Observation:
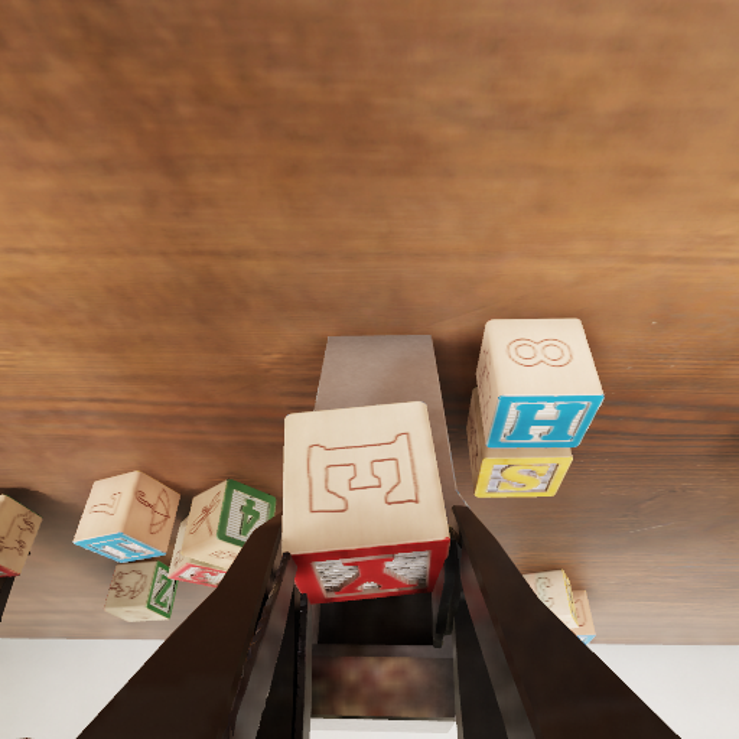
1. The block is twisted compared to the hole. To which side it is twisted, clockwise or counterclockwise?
Counterclockwise
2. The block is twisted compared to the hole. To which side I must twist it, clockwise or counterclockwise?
Clockwise
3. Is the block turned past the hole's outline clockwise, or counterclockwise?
counterclockwise
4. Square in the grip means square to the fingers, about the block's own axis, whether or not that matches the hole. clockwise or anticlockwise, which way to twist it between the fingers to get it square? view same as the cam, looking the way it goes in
clockwise
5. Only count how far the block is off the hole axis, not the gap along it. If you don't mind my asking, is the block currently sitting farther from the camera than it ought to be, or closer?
farther
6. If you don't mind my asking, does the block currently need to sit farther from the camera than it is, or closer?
closer
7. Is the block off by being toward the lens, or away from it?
Away from the lens, 6.6 mm.
